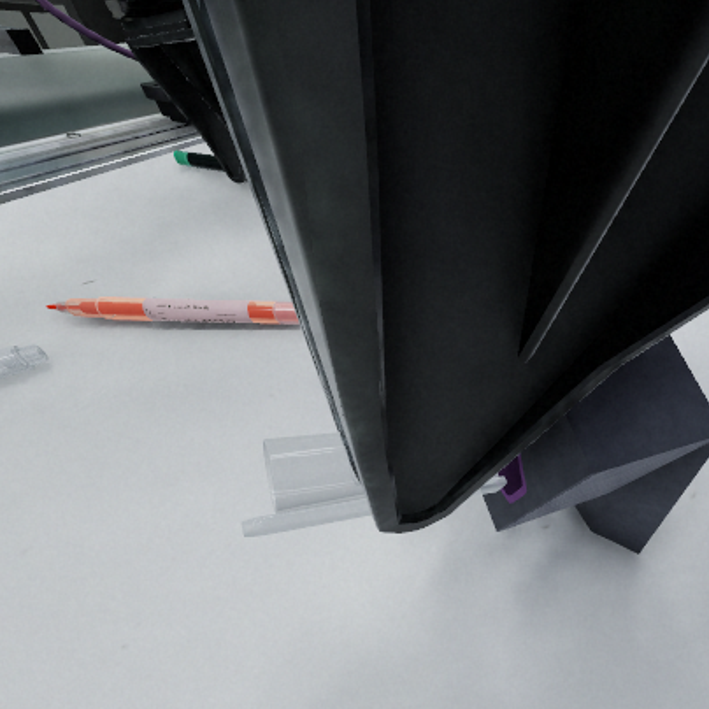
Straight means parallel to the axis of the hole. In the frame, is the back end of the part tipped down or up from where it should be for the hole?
up
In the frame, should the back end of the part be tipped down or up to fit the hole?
down
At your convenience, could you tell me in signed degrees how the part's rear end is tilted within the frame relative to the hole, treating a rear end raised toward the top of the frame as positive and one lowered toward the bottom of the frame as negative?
+4°
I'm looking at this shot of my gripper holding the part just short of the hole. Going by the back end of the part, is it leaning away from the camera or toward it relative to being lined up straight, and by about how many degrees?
Toward the camera, 3°
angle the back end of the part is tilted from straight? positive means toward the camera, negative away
+3°
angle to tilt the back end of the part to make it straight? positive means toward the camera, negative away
-3°
